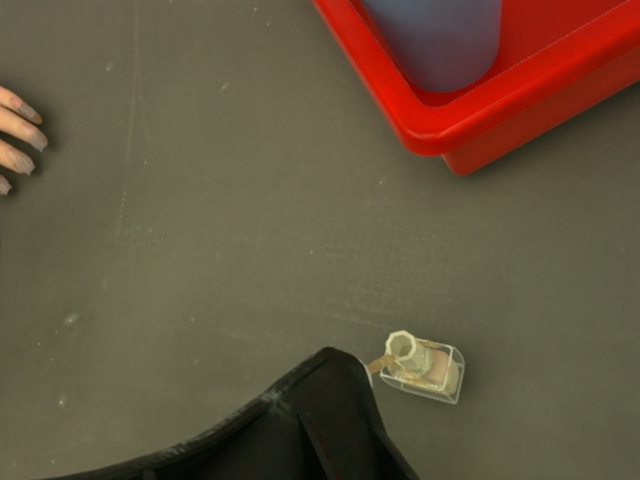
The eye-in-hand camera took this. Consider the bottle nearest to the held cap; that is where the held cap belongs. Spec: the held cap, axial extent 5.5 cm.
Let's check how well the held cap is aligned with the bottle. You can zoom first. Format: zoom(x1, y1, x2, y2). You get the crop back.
zoom(350, 300, 450, 400)
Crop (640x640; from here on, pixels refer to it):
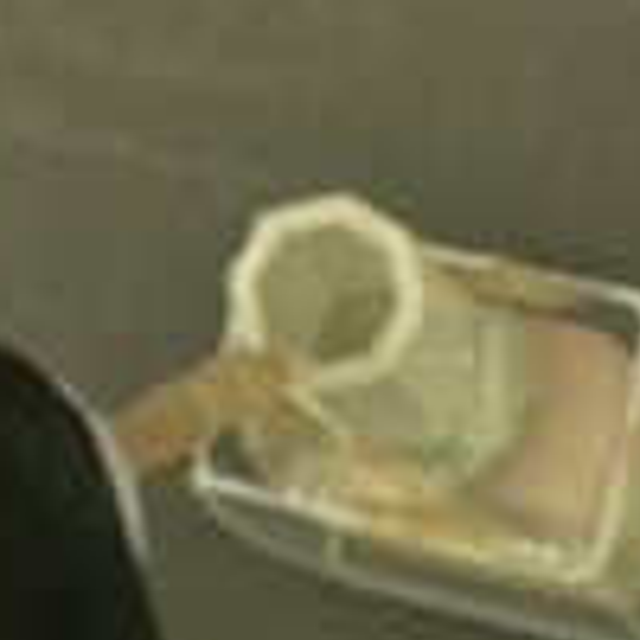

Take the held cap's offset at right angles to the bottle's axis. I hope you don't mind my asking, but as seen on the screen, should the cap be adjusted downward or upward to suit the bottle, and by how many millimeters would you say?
Upward, 4.3 mm

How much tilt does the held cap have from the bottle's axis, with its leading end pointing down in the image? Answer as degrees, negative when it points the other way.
-24

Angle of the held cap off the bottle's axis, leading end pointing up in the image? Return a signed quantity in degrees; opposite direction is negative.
24

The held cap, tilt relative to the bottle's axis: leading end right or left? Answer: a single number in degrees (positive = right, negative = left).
17

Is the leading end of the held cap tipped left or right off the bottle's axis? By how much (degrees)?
17° right
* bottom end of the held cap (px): (275, 364)
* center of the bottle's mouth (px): (326, 293)
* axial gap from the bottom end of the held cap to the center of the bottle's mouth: 2.5 mm
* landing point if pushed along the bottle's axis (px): (285, 374)
